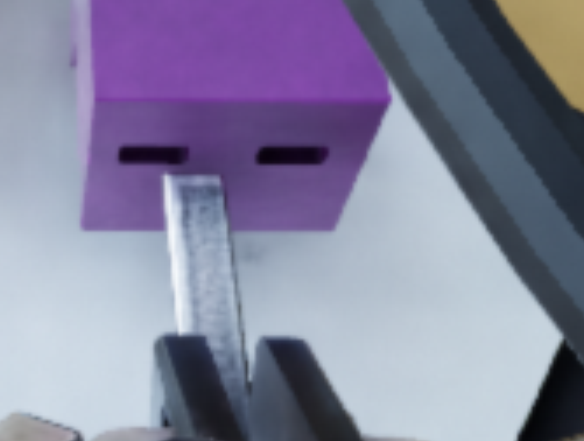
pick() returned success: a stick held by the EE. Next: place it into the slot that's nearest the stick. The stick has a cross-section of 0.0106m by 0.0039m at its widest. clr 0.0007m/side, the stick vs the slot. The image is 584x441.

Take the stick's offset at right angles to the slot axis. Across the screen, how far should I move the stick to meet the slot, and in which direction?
6.4 mm to the left
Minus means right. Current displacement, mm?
-6.4 mm
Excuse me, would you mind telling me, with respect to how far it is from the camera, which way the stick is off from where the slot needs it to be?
Too far from the camera
